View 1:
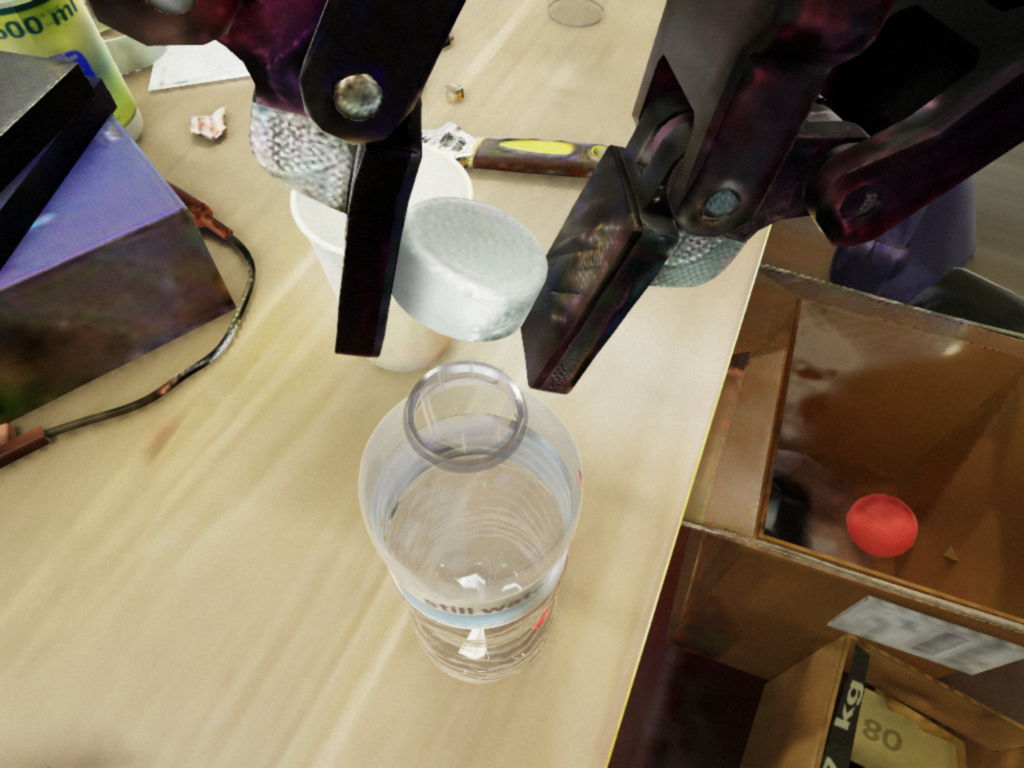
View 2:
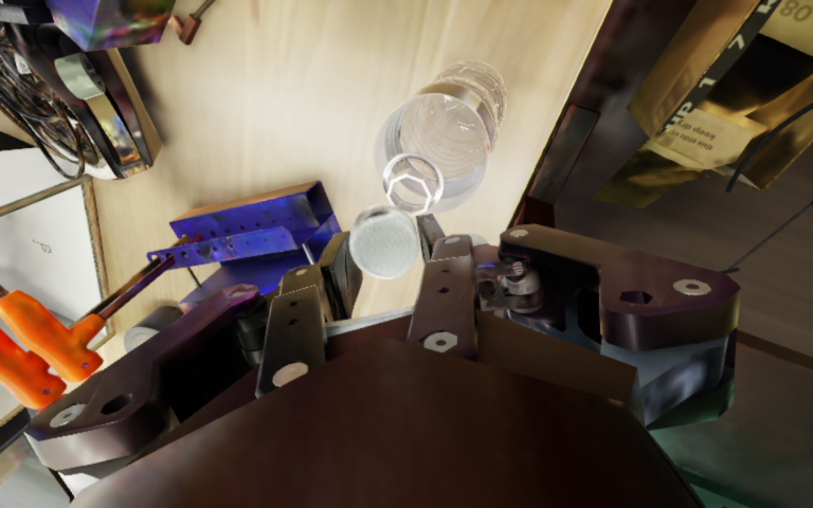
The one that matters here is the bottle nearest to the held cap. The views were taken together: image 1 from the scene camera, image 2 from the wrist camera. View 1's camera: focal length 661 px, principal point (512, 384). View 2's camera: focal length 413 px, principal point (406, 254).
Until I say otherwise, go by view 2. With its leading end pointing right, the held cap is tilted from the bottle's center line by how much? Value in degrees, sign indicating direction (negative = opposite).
-16

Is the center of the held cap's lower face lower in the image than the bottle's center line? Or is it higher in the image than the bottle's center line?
lower

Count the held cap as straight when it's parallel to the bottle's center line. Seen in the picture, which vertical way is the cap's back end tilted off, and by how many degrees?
Up, 12°

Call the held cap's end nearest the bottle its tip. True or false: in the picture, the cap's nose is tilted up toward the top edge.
False
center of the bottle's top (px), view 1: (467, 394)
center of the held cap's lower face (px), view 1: (458, 288)
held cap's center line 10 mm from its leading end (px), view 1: (474, 243)
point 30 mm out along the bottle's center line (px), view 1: (462, 305)
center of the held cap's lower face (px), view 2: (384, 237)
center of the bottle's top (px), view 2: (408, 195)
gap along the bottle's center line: 36.6 mm
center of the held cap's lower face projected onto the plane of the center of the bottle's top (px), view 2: (408, 199)
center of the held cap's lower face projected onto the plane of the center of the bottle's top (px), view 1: (465, 400)
